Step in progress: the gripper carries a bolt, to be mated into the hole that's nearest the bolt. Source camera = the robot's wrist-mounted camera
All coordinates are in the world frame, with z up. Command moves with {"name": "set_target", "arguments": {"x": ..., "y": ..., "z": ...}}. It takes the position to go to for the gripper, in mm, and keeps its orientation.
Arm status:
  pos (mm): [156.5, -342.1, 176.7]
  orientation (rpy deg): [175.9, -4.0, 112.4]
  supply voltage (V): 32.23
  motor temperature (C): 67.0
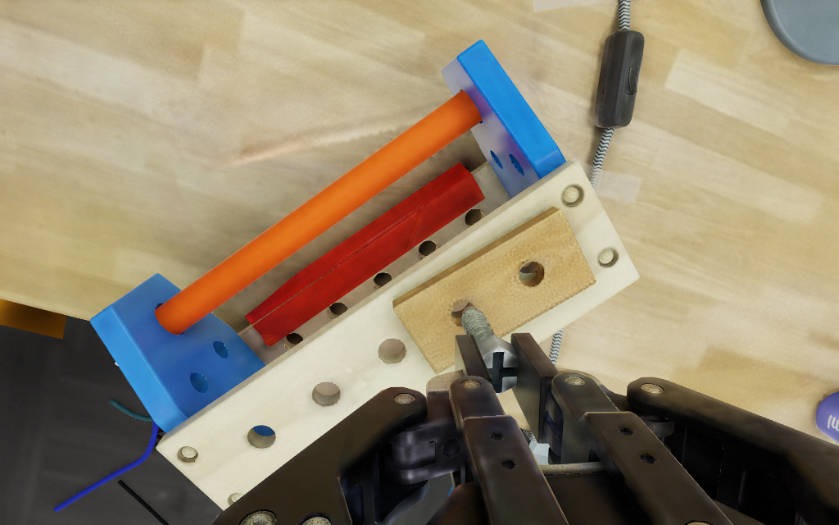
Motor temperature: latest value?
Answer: 67.0 C

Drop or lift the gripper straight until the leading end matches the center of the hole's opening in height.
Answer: {"name": "set_target", "arguments": {"x": 156.5, "y": -342.1, "z": 171.3}}
